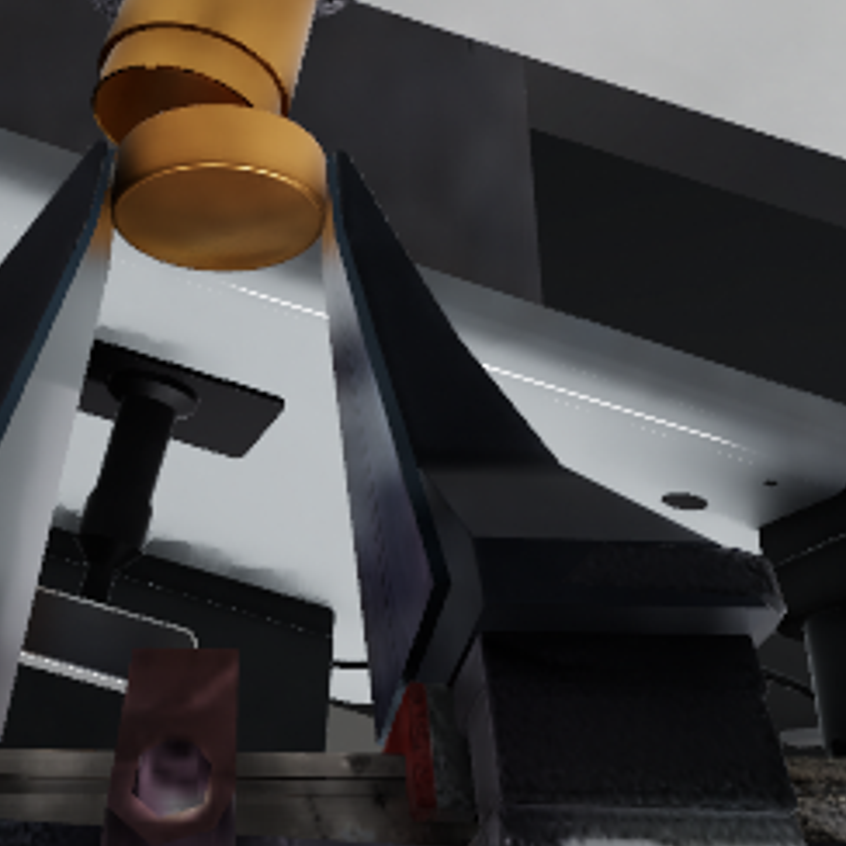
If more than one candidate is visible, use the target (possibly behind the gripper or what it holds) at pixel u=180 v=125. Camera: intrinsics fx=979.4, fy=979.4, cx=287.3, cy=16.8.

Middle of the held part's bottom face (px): (221, 166)
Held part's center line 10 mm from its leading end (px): (218, 221)
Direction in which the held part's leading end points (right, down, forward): [0.00, -0.74, 0.67]
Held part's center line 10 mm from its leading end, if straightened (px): (205, 219)
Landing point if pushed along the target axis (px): (230, 137)
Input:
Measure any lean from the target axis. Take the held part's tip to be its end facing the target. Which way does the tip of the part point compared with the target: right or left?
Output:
Left
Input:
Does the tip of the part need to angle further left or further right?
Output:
Further right
